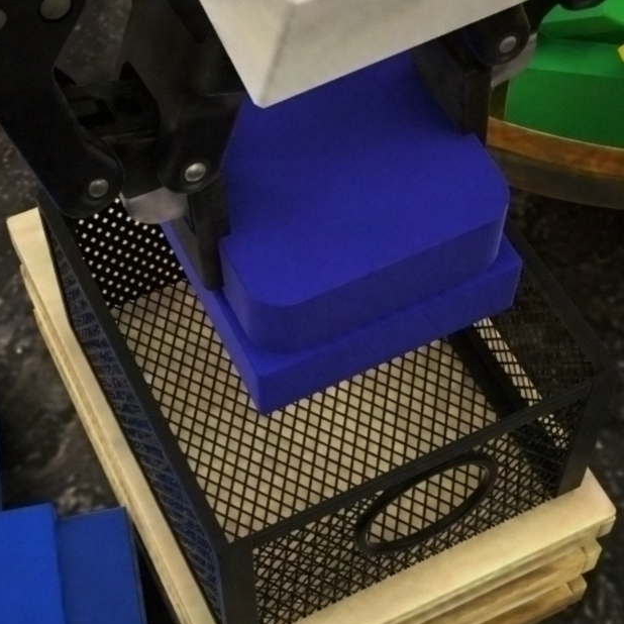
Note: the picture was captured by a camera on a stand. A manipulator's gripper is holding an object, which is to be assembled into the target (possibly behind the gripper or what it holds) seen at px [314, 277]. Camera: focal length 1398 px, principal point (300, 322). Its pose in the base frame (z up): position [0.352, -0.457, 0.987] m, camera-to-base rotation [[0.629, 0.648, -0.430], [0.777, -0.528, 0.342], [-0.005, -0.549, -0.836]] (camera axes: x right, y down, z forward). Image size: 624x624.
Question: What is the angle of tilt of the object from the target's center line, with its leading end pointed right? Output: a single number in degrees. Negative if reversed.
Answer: 0
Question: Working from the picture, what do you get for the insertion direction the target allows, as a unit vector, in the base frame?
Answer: [0.00, 0.00, -1.00]
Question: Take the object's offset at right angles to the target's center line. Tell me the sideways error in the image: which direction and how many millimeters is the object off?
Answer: Right, 2.7 mm
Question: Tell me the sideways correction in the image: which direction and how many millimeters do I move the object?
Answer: Left, 2.7 mm
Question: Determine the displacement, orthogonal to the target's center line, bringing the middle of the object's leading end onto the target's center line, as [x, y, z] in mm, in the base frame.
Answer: [1.0, -4.4, 0.0]
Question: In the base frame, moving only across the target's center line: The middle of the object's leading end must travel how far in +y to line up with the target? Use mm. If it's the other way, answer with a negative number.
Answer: -4.4
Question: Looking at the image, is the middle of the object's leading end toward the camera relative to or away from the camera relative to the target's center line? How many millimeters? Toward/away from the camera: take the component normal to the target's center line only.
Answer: 3.6 mm away
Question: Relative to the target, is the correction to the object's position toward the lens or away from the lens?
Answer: Toward the lens
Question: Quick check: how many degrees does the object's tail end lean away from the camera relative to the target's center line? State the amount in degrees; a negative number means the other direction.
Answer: -4
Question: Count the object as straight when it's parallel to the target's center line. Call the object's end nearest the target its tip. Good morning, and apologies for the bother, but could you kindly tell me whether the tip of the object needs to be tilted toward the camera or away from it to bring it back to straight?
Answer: Toward
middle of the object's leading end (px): (326, 252)
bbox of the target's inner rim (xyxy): [47, 64, 606, 545]
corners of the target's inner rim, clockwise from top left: (47, 191), (382, 64), (606, 372), (228, 545)
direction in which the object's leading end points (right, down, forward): [0.00, 0.50, 0.87]
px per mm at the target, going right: 4.3
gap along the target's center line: 5.0 mm
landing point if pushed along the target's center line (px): (326, 265)
